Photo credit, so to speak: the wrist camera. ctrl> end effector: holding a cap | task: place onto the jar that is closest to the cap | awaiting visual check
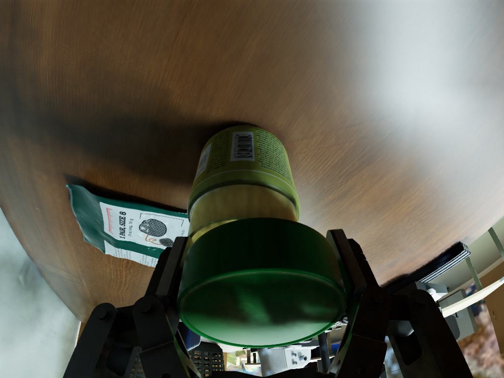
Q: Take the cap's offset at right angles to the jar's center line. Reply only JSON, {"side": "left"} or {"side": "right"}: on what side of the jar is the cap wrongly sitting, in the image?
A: {"side": "right"}
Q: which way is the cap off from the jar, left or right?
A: right
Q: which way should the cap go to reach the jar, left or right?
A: left
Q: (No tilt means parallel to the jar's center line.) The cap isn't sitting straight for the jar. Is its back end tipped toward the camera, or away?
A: Toward
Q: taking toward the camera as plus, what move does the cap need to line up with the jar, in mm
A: -11.7 mm
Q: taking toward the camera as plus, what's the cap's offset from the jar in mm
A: +11.7 mm
